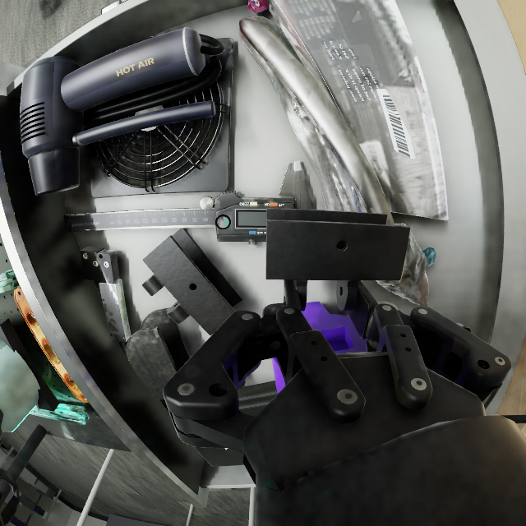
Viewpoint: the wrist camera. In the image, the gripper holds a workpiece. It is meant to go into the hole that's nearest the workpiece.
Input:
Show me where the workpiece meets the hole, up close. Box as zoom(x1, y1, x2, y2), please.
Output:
zoom(200, 200, 430, 430)
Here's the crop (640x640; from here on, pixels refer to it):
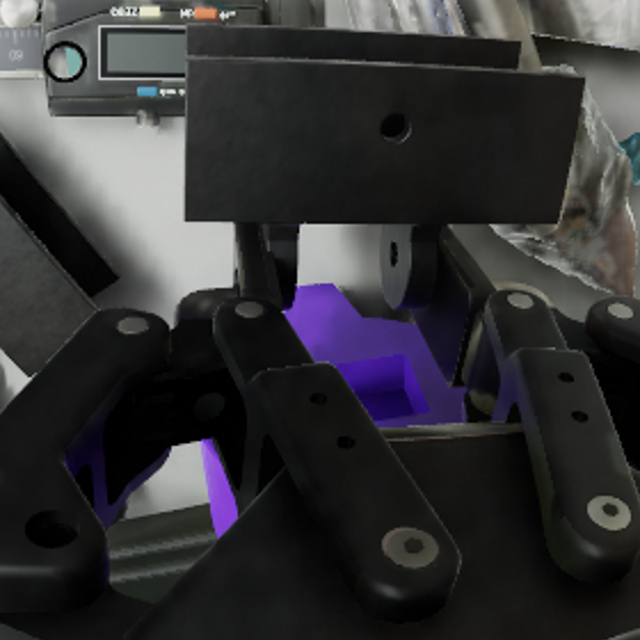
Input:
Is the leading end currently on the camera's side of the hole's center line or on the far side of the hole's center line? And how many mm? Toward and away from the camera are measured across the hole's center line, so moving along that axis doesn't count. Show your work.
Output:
Leading end at (336, 301), hole at (343, 392)
Gap along the axis ≈ 28.7 mm
Pushed straight in, it lands at (341, 403)
Its miss has a component of 9.9 px towards the camera
Scale that way ≈ 2.44 px/mm
Offset = 9.9 / 2.44 = 4.1 mm
=> Camera's side, 4.1 mm
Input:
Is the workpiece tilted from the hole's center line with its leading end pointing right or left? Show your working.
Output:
Leading end at (336, 301)
50 mm back along its center line: (361, 83)
If it were straight, that would be at (320, 82)
The difference has a component of 40.4 px right
At about 4.99 px/mm, that's 40.4 / 4.99 = 8.1 mm
Its tail end leans asin(8.1 / 50) = 9° that way, so its leading end points left
=> Left
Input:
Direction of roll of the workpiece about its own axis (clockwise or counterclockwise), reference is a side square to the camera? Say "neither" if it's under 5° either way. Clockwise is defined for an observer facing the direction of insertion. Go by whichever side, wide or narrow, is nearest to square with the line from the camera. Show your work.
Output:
Across its leading end, its midline runs from (257, 301) to (413, 300)
Square to the camera, that would run from (257, 291) to (415, 311)
So it's rolled about 14° counterclockwise
=> Counterclockwise
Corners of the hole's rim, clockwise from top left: (263, 374), (404, 353), (431, 411), (273, 436)
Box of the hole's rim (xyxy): [263, 353, 431, 436]
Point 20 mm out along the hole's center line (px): (341, 324)
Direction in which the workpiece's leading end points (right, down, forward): [-0.02, 0.93, 0.38]
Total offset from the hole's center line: 4.1 mm
